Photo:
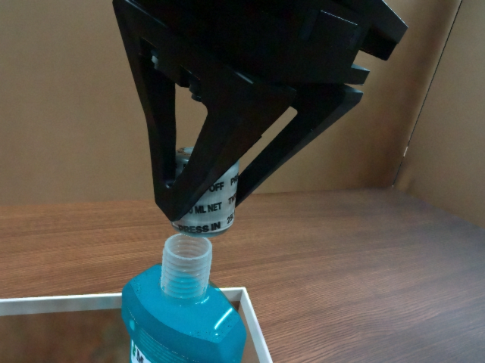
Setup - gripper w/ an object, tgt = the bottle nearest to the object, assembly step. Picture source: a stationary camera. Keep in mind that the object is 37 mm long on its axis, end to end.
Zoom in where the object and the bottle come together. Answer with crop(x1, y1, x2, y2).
crop(140, 160, 260, 280)
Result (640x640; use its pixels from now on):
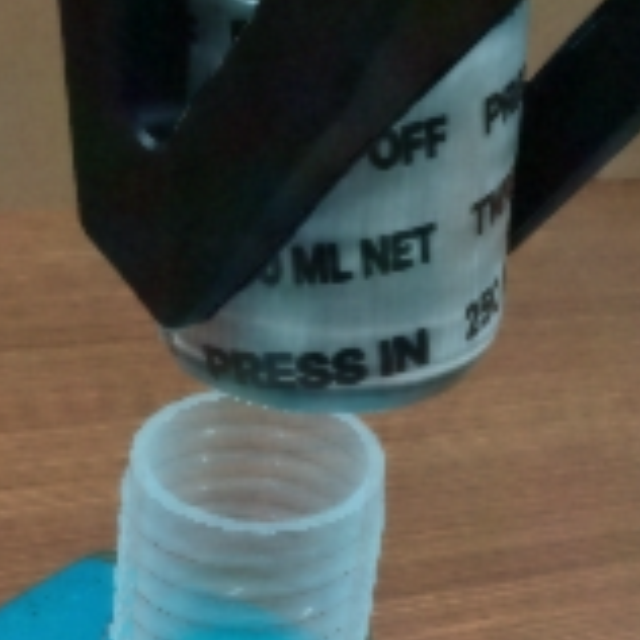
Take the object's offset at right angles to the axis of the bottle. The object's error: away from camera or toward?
Away from the camera.
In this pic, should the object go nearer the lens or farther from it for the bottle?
Nearer
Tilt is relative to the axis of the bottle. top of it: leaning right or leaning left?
left
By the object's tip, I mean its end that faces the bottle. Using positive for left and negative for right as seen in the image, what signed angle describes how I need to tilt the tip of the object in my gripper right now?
2°
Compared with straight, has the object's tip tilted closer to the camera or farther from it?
Closer to the camera.
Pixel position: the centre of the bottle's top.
(260, 454)
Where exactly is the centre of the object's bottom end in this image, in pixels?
(324, 336)
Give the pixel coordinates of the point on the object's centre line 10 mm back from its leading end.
(332, 239)
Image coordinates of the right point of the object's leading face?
(488, 347)
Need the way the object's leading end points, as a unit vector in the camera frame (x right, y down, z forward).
[-0.12, 0.94, 0.31]
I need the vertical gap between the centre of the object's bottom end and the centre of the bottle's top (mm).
10.5 mm
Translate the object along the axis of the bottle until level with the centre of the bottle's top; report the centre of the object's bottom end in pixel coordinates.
(312, 431)
